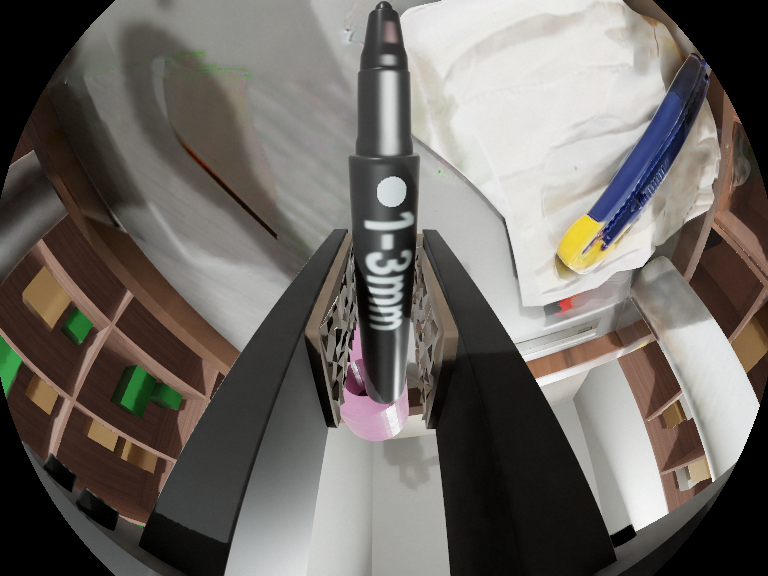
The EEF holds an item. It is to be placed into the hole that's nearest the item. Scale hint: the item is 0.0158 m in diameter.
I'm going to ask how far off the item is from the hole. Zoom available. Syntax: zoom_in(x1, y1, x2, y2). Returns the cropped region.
zoom_in(250, 260, 480, 490)
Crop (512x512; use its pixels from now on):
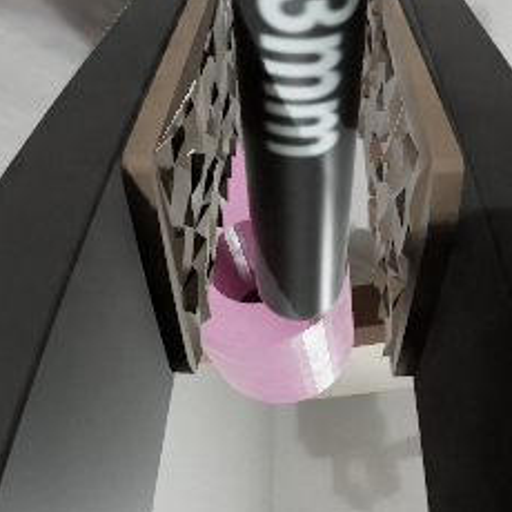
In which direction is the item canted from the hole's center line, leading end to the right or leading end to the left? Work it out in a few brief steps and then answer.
Leading end at [299, 288]
50 mm back along its center line: [299, 73]
If it were straight, that would be at [257, 105]
The difference has a component of 51.4 px to the right
At about 8.11 px/mm, that's 51.4 / 8.11 = 6.3 mm
Its rear end leans asin(6.3 / 50) = 7° that way, so its leading end points to the left
Final answer: Left
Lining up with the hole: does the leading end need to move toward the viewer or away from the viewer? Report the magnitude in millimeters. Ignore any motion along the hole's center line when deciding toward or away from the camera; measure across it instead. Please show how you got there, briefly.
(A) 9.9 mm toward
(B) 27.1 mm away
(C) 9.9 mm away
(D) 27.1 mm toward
Leading end at [299, 288], hole at [254, 259]
Gap along the axis ≈ 2.0 mm
Pushed straight in, it lands at [301, 292]
Its miss has a component of 45.0 px toward the viewer
Scale that way ≈ 4.55 px/mm
Offset = 45.0 / 4.55 = 9.9 mm
Final answer: C
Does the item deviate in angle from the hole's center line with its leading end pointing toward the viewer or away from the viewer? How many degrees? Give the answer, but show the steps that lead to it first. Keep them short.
Leading end at [299, 288]
50 mm back along its center line: [299, 73]
If it were straight, that would be at [257, 105]
The difference has a component of 23.9 px away from the viewer
At about 5.8 px/mm, that's 23.9 / 5.8 = 4.1 mm
Its rear end leans asin(4.1 / 50) = 5° that way, so its leading end points toward the viewer
Final answer: 5° toward
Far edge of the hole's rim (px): [243, 220]
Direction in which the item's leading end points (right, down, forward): [0.00, 0.80, 0.59]
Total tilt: 9°
